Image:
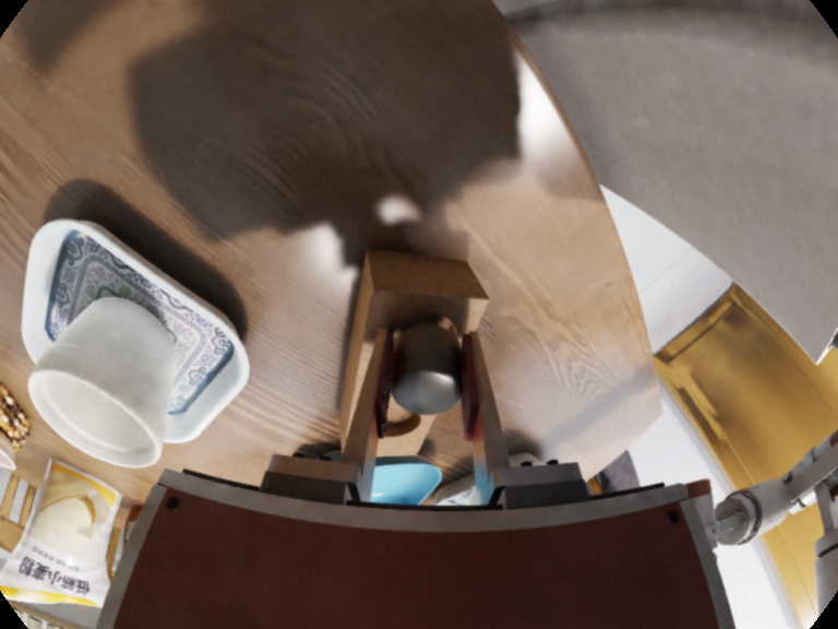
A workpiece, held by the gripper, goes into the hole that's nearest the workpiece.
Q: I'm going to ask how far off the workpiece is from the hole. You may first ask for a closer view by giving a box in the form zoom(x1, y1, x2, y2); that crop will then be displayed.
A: zoom(350, 270, 510, 430)
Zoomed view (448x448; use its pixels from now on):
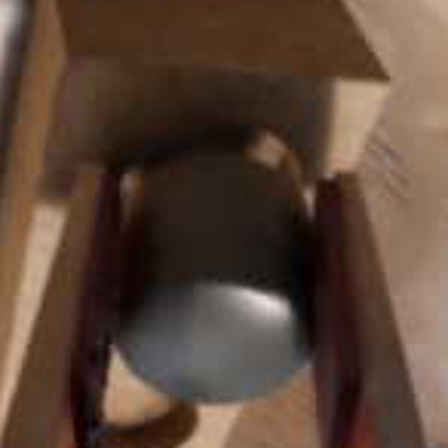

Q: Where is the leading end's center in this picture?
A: [217, 226]

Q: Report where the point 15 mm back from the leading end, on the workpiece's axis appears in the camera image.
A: [216, 291]

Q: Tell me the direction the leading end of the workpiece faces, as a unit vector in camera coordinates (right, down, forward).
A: [0.03, -0.60, 0.80]

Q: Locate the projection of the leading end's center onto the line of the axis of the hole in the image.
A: [218, 227]

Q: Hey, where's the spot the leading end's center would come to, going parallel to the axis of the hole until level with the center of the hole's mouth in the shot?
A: [208, 197]

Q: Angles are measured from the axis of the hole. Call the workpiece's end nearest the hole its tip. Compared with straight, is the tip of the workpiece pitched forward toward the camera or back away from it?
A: The tip is pitched back away from the camera.

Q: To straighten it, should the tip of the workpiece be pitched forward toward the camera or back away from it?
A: The tip should be pitched forward toward the camera.

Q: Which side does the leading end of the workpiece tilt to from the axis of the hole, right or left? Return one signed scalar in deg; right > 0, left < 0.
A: 12

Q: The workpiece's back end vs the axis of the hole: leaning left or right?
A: Left

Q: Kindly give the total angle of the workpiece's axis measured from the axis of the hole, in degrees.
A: 13
